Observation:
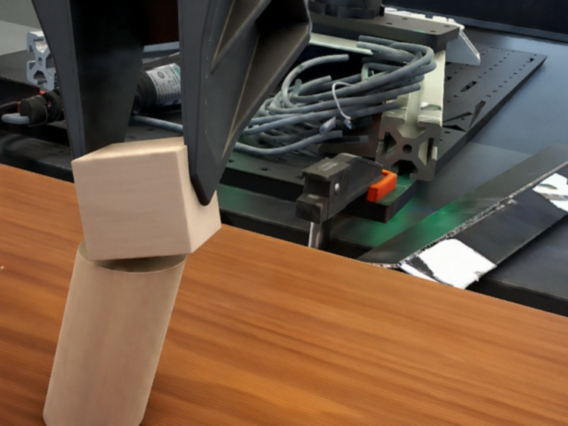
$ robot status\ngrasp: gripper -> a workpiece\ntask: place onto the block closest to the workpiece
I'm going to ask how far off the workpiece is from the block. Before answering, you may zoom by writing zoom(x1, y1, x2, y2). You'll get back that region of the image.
zoom(30, 100, 310, 380)
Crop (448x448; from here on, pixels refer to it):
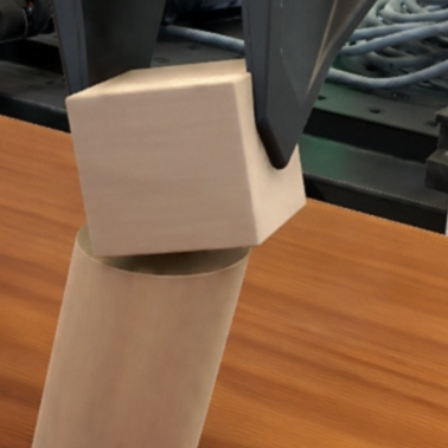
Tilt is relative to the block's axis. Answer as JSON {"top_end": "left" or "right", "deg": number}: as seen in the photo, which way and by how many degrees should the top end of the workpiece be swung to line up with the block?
{"top_end": "right", "deg": 12}
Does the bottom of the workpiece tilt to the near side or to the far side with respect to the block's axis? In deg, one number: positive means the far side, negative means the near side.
-10
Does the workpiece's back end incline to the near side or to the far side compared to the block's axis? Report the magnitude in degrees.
Far side, 10°
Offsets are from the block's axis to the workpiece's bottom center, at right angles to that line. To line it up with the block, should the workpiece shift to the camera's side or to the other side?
the other side
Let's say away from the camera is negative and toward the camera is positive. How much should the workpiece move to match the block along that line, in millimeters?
-7.6 mm
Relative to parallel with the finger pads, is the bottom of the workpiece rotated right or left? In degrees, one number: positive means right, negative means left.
0
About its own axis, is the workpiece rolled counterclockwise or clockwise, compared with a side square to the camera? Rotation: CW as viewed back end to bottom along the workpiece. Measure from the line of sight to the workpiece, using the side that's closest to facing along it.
Clockwise
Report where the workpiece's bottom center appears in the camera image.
[204, 231]
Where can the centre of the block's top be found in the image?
[164, 238]
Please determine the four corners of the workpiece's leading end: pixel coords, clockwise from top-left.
[92, 259], [154, 216], [307, 204], [260, 247]
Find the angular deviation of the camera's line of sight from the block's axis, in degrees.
66°
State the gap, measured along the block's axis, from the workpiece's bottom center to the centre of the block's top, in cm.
0.51 cm
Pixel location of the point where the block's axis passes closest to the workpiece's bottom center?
[165, 212]
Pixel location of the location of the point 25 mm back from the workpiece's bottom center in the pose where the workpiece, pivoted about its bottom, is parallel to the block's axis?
[212, 97]
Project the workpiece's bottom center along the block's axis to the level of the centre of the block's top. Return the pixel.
[202, 257]
